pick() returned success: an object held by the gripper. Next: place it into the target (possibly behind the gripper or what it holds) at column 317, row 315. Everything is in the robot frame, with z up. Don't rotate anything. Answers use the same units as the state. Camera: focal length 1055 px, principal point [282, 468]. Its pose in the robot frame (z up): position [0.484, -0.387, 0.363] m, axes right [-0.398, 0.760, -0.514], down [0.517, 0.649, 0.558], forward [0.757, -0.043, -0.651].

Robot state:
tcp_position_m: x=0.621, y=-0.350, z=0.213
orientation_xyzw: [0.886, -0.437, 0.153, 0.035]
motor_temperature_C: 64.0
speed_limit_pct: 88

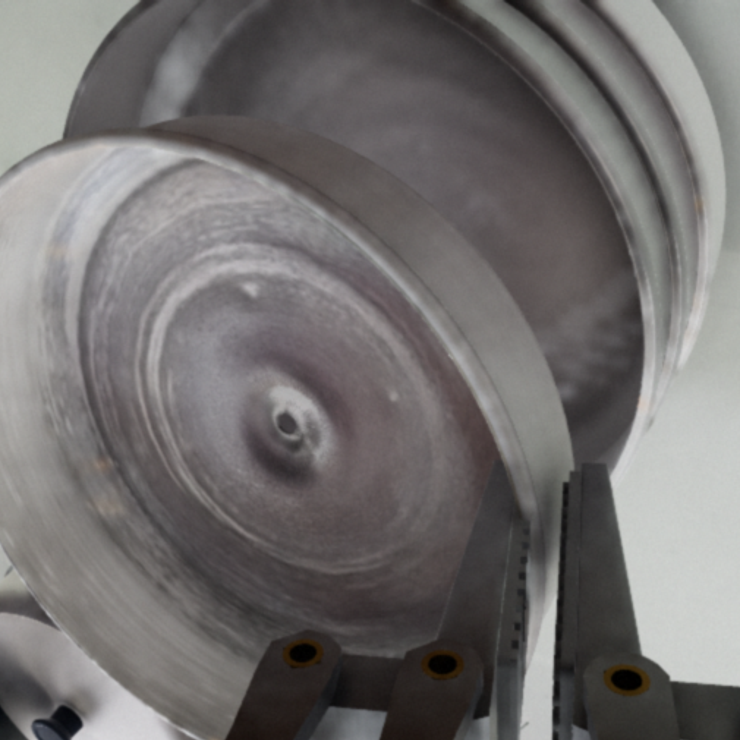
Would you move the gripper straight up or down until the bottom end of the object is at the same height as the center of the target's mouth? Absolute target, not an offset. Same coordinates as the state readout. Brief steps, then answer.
Now at x=0.621, y=-0.350, z=0.213
Move by x=0.000, y=0.000, z=-0.010
x: 0.621 + 0.000 = 0.621
y: -0.350 + 0.000 = -0.350
z: 0.213 - 0.010 = 0.203
Final answer: x=0.621, y=-0.350, z=0.203
